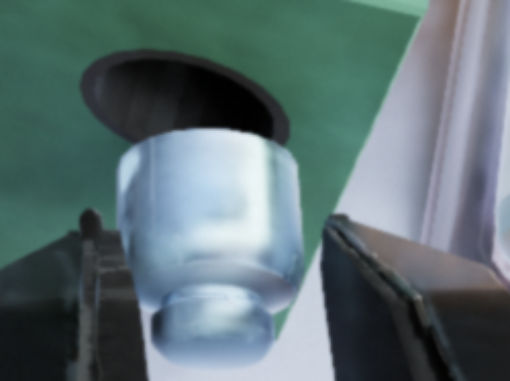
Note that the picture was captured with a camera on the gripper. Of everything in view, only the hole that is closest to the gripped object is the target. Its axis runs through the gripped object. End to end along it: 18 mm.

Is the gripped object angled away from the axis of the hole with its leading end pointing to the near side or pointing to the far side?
far side
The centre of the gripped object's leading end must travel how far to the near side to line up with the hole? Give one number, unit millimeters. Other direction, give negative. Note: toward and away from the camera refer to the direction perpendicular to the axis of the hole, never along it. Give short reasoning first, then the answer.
Leading end at [207, 170], hole at [183, 111]
Gap along the axis ≈ 7.8 mm
Pushed straight in, it lands at [224, 103]
Its miss has a component of 18.3 px to the near side
Scale that way ≈ 4.96 px/mm
Offset = 18.3 / 4.96 = 3.7 mm
=> -3.7
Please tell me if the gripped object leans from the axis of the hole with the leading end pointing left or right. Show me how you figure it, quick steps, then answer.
Leading end at [207, 170]
10 mm back along its center line: [210, 266]
If it were straight, that would be at [183, 263]
The difference has a component of 26.8 px right
At about 10.9 px/mm, that's 26.8 / 10.9 = 2.5 mm
Its back end leans asin(2.5 / 10) = 14° that way, so its leading end points left
=> left
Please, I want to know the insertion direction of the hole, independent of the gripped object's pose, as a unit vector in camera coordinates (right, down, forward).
[0.26, -0.83, 0.50]
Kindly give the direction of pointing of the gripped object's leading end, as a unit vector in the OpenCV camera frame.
[0.01, -0.85, 0.53]
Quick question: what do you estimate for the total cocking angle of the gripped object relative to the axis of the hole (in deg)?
14
